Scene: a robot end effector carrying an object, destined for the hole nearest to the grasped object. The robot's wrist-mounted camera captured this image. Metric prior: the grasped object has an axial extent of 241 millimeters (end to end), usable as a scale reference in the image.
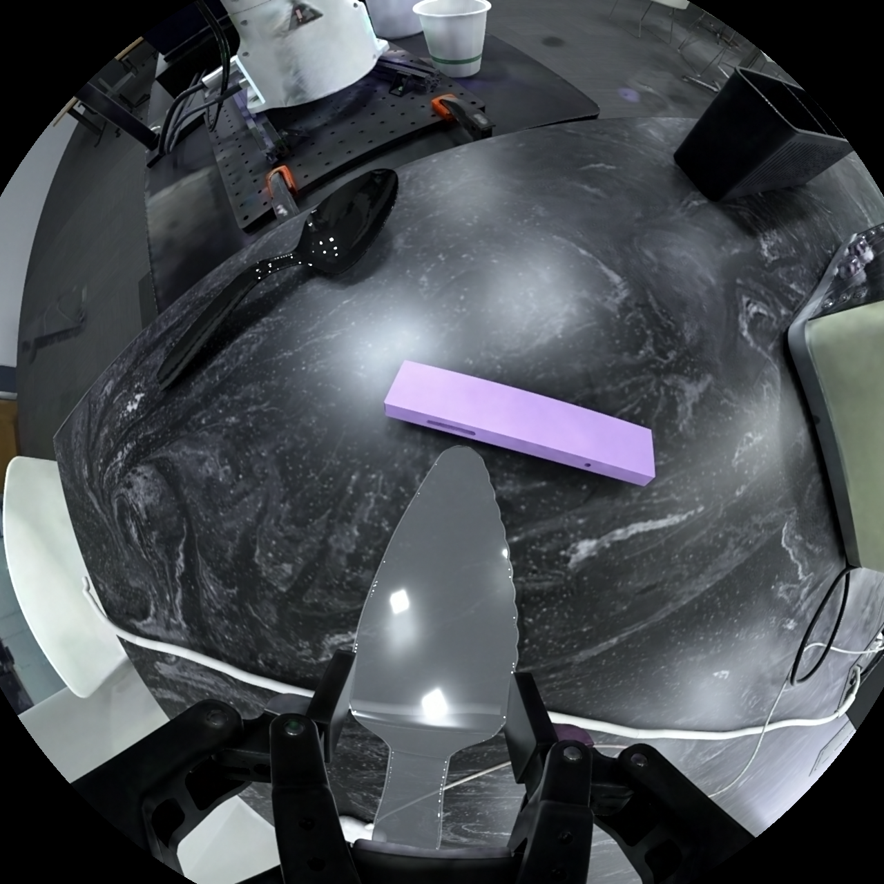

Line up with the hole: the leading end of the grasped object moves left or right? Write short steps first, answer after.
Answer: Leading end at [463, 445], hole at [450, 427]
Gap along the axis ≈ 6.0 mm
Pushed straight in, it lands at [466, 435]
Its miss has a component of 17.1 px right
Scale that way ≈ 2.12 px/mm
Offset = 17.1 / 2.12 = 8.1 mm
Final answer: left
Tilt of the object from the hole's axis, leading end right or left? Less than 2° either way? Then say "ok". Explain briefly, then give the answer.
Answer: Leading end at [463, 445]
50 mm back along its center line: [450, 549]
If it were straight, that would be at [433, 546]
The difference has a component of 16.5 px right
At about 2.5 px/mm, that's 16.5 / 2.5 = 6.6 mm
Its rear end leans asin(6.6 / 50) = 8° that way, so its leading end points left
Final answer: left
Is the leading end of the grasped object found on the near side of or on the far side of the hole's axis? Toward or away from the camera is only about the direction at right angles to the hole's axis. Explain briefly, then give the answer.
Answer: Leading end at [463, 445], hole at [450, 427]
Gap along the axis ≈ 6.0 mm
Pushed straight in, it lands at [466, 435]
Its miss has a component of 2.8 px to the far side
Scale that way ≈ 1.21 px/mm
Offset = 2.8 / 1.21 = 2.3 mm
Final answer: far side
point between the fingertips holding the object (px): [431, 678]
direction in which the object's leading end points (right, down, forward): [0.13, -0.83, 0.55]
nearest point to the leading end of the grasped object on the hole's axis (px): [447, 437]
